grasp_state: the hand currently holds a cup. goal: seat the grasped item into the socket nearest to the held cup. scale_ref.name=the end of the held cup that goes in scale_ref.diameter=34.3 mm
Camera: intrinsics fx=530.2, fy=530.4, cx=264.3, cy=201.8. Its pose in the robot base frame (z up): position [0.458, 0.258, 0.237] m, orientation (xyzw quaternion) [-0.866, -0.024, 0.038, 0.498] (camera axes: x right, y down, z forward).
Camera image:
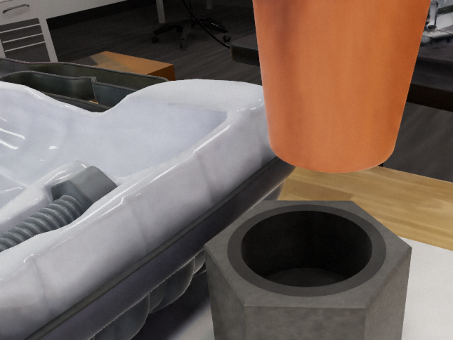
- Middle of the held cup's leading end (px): (330, 146)
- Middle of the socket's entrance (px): (305, 244)
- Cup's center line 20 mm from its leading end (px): (336, 64)
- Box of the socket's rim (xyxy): [240, 210, 372, 287]
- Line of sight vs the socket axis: 55°

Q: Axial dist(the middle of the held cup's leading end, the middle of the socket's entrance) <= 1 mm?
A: No
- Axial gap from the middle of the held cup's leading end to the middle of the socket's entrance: 0.0312 m
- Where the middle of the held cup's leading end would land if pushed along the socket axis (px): (328, 251)
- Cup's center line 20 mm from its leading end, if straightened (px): (332, 63)

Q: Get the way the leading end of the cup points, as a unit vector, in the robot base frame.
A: [-0.04, 0.01, -1.00]

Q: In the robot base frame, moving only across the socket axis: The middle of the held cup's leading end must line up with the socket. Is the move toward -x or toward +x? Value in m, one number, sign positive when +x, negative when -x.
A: -0.0062

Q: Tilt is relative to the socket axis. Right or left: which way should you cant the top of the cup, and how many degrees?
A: Left, 2 degrees

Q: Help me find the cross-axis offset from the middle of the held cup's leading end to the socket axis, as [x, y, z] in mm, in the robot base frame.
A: [-6.2, 3.2, 0.0]

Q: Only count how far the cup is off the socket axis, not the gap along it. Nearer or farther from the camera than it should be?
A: nearer

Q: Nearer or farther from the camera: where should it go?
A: farther

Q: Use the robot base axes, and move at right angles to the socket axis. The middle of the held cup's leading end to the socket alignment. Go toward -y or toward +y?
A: +y
